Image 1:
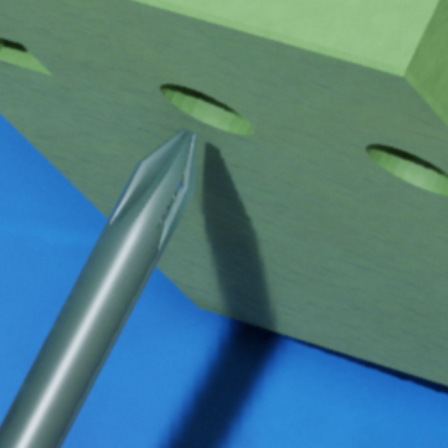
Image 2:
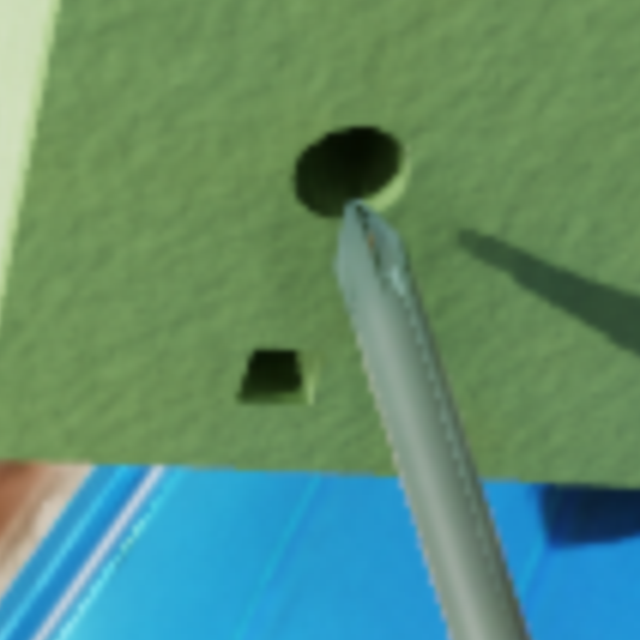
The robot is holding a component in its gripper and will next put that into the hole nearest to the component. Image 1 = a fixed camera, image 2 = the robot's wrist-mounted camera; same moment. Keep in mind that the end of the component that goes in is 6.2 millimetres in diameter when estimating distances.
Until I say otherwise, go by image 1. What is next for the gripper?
Swing the component's tail end 6° to the near side, pivoting on its leading end. Then slide it straight in.

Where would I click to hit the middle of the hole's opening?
[206, 109]

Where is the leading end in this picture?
[189, 131]

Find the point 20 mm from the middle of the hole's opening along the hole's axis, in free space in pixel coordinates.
[117, 292]

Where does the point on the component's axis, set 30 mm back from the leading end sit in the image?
[45, 408]

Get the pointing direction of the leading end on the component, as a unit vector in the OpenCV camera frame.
[0.46, -0.88, 0.14]

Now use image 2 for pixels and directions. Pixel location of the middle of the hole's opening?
[352, 174]

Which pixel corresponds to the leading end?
[354, 203]

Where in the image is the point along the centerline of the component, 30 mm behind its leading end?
[455, 525]

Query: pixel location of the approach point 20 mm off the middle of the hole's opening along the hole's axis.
[409, 372]

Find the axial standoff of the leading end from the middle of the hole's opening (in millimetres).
3 mm

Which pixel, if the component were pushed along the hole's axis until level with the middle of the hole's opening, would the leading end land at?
[346, 177]

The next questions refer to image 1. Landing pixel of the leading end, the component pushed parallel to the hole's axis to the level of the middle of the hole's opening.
[201, 106]
